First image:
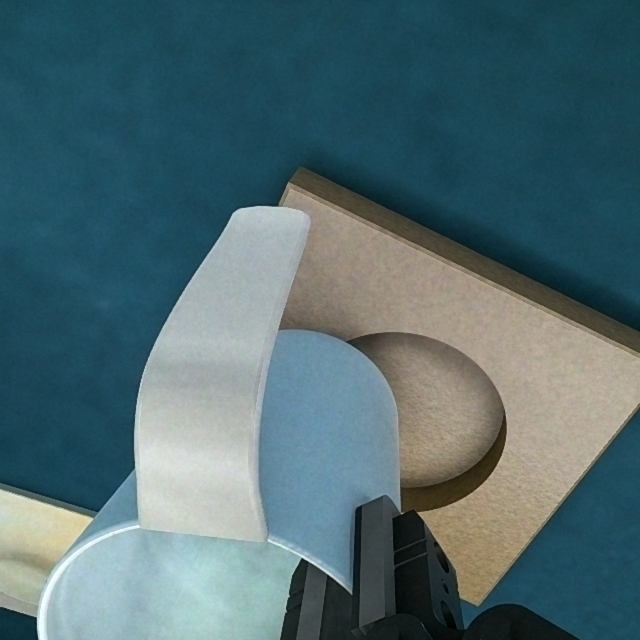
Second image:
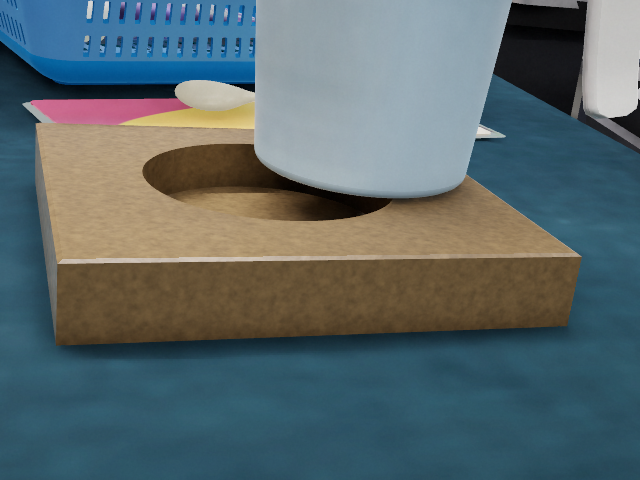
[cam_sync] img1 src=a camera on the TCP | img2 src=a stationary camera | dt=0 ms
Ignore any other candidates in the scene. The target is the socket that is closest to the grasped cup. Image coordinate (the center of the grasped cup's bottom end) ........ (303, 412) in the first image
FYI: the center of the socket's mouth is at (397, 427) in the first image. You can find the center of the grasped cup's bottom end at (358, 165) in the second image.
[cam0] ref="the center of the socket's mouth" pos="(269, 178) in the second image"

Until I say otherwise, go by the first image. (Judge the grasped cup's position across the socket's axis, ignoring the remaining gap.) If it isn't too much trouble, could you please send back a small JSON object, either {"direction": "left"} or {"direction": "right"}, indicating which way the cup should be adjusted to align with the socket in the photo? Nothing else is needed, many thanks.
{"direction": "right"}
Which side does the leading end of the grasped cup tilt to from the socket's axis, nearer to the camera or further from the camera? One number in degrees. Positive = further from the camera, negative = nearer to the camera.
1
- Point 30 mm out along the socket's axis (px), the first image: (390, 484)
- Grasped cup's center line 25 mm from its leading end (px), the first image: (288, 455)
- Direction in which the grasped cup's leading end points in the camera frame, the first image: [0.16, -0.41, 0.90]
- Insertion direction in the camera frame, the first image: [0.16, -0.43, 0.89]
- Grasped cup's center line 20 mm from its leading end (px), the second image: (367, 100)
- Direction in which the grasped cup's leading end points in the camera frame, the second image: [-0.12, 0.93, 0.35]
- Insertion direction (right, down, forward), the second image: [-0.11, 0.93, 0.34]
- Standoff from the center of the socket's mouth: 1.3 mm
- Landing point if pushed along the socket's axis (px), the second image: (358, 169)
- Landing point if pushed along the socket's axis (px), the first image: (304, 410)
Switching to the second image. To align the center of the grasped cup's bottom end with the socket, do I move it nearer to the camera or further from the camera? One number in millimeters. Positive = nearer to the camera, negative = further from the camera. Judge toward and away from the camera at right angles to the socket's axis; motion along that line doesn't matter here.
18.5
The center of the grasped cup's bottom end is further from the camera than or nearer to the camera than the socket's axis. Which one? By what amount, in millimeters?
18.5 mm further
